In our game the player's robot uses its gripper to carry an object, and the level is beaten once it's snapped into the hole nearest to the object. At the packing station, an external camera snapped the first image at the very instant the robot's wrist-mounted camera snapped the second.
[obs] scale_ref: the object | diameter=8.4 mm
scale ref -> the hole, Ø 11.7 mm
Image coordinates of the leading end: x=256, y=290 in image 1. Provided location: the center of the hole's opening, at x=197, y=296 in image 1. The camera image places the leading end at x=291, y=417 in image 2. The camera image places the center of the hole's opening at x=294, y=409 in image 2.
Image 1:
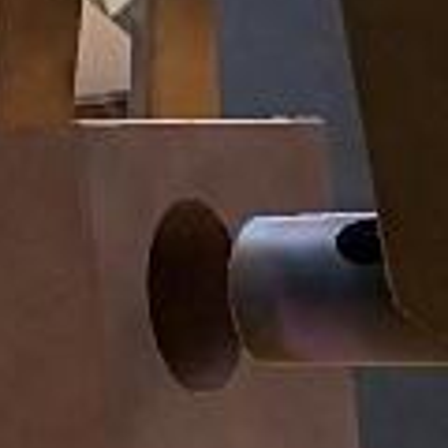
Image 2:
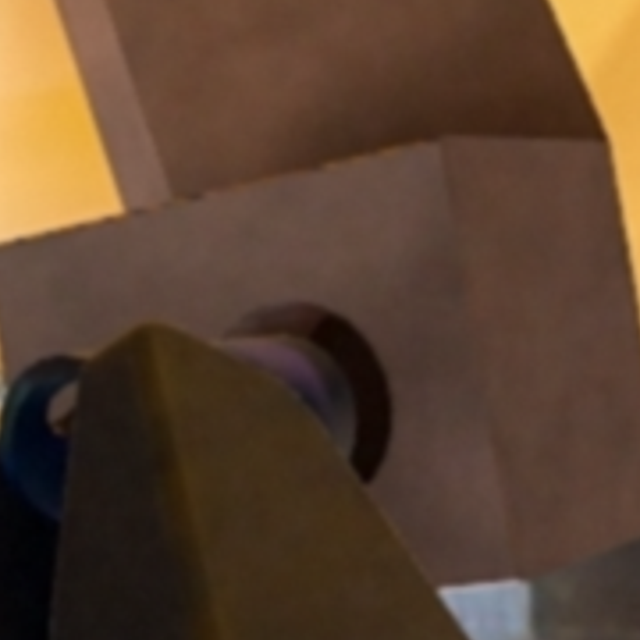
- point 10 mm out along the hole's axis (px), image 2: x=196, y=427

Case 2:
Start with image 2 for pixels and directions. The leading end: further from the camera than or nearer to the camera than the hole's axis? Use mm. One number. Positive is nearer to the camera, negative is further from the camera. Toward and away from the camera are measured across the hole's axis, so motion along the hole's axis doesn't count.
2.6

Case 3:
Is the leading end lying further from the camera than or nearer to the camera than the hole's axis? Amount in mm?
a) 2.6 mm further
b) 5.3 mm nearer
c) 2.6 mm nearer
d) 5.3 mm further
c

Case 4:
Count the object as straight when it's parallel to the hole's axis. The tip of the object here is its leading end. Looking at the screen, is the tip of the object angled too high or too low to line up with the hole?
Too low
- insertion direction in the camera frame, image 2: [0.56, -0.08, 0.82]
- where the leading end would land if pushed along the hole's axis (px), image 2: x=336, y=408
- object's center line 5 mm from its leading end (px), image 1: x=346, y=289
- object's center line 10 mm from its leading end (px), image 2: x=173, y=433

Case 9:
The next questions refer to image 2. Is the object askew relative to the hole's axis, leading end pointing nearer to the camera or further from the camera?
nearer

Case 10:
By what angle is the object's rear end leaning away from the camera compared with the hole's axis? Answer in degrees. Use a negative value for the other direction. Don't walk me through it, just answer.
5
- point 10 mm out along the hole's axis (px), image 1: x=366, y=290
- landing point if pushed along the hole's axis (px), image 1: x=175, y=293
